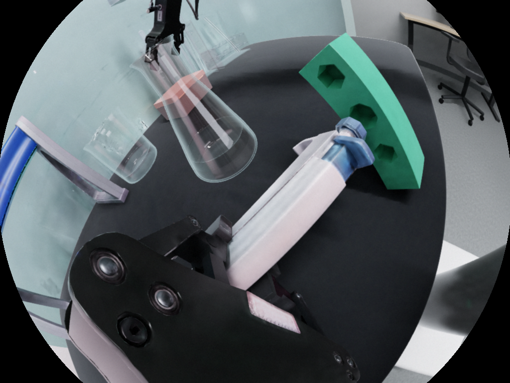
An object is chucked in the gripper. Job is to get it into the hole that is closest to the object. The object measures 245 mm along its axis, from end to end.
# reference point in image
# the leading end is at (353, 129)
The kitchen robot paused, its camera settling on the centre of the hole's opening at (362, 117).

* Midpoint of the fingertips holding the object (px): (238, 249)
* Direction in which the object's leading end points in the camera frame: [0.69, -0.73, 0.03]
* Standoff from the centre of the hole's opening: 15.6 mm
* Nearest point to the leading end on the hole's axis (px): (356, 131)
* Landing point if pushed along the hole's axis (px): (360, 114)
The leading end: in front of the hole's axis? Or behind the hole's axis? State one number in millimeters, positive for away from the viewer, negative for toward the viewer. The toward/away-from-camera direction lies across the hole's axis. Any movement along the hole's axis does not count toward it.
-0.6
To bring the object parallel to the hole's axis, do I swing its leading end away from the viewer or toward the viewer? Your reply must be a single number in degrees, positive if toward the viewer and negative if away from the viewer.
-8
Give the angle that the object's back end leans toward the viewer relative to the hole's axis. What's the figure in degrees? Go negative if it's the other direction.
-8
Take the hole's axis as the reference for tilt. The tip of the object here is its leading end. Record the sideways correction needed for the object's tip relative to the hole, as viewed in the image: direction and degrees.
Left, 9°
